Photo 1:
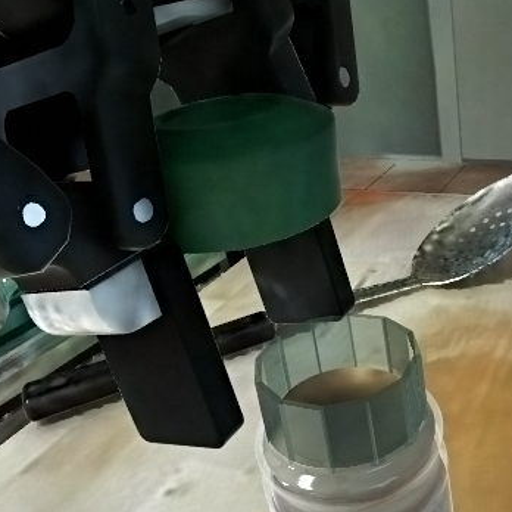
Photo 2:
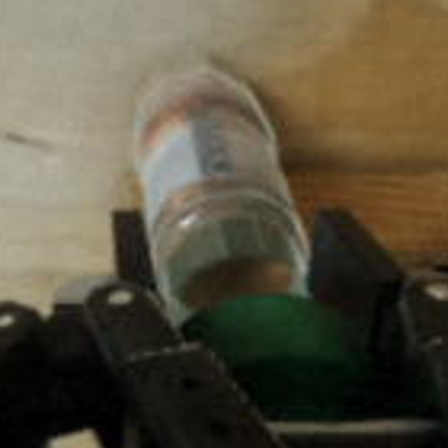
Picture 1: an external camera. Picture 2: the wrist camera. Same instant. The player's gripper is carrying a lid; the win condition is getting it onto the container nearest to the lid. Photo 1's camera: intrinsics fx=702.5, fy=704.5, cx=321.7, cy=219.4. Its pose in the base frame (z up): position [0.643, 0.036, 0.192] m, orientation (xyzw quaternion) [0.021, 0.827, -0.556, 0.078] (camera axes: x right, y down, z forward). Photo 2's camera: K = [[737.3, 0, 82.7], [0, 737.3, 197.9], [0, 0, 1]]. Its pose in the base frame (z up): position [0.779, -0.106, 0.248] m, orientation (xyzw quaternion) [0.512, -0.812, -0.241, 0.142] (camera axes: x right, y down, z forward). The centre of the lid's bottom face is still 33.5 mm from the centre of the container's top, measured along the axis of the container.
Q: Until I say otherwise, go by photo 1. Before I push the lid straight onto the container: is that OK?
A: Not yet. Move the lid 13.2 mm right and 4.7 mm towards the camera. Then guide it straight on.
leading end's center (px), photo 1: x=240, y=209
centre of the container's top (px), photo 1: x=336, y=356
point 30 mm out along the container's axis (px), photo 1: x=312, y=221
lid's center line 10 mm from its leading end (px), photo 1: x=230, y=160
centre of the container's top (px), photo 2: x=241, y=309
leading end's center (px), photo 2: x=256, y=372
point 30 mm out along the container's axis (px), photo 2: x=265, y=407
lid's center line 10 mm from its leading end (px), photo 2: x=267, y=413
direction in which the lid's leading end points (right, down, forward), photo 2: [0.01, -0.55, 0.84]
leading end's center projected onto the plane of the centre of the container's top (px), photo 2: x=230, y=264
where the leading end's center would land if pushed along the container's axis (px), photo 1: x=271, y=357
